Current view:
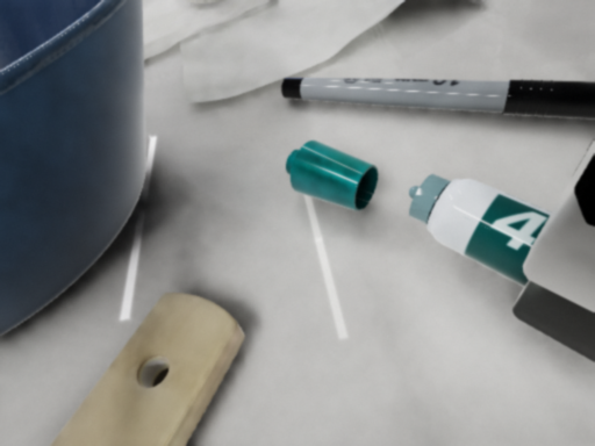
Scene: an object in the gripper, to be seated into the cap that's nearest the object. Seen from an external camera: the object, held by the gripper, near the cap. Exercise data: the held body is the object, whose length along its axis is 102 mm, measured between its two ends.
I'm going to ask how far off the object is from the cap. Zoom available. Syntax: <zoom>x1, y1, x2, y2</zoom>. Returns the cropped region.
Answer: <zoom>300, 70, 580, 350</zoom>
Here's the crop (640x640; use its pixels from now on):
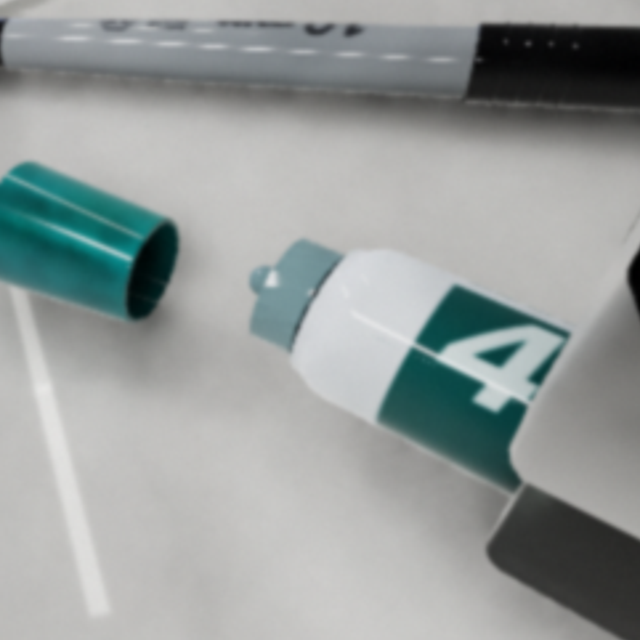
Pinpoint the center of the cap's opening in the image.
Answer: (152, 271)
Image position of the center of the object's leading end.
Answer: (251, 274)
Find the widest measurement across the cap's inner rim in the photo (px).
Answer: 102
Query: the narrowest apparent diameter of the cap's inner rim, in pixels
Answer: 38
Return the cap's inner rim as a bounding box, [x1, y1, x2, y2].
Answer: [125, 223, 177, 318]
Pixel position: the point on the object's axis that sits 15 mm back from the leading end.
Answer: (374, 332)
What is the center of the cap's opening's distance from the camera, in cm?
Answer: 11.4 cm
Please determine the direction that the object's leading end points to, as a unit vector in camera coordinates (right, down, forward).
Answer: [-0.74, -0.46, 0.50]
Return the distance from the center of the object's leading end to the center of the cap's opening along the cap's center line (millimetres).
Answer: 14
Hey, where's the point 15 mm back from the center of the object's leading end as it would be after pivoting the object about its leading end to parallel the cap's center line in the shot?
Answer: (381, 319)
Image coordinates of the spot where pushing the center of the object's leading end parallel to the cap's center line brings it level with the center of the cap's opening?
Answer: (146, 238)
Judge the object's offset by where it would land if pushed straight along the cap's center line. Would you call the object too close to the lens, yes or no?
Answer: Yes
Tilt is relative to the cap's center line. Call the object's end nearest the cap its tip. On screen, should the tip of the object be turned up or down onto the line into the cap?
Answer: down
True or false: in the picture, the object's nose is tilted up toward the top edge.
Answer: True
